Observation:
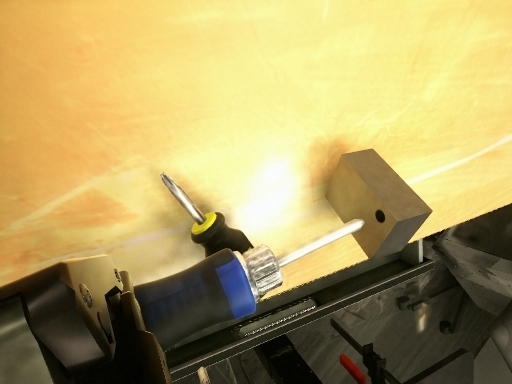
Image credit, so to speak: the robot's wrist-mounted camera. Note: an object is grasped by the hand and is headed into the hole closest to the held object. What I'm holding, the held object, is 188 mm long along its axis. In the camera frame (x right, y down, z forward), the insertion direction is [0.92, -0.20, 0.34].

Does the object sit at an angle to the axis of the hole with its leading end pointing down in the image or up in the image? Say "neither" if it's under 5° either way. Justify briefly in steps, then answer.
Leading end at (362, 221)
50 mm back along its center line: (286, 256)
If it were straight, that would be at (286, 243)
The difference has a component of 12.7 px down in the image
At about 1.91 px/mm, that's 12.7 / 1.91 = 6.6 mm
Its tail end leans asin(6.6 / 50) = 8° that way, so its leading end points up in the image
=> Up
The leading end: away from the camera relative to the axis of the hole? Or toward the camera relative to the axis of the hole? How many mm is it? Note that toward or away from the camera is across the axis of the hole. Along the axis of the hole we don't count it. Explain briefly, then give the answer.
Leading end at (362, 221), hole at (380, 216)
Gap along the axis ≈ 10.0 mm
Pushed straight in, it lands at (376, 217)
Its miss has a component of 3.7 px away from the camera
Scale that way ≈ 1.14 px/mm
Offset = 3.7 / 1.14 = 3.2 mm
=> Away, 3.2 mm
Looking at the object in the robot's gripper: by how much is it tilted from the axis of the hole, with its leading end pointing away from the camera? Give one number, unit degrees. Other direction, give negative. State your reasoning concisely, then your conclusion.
If it were straight, the object would be seen about 54° from end-on
It's seen about 62° from end-on
Its tail end leans 62 - 54 = 8° away from the camera, so its leading end points toward the camera
=> -8
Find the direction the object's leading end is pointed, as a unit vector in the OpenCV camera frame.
[0.90, -0.35, 0.24]
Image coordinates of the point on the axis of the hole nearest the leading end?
(366, 220)
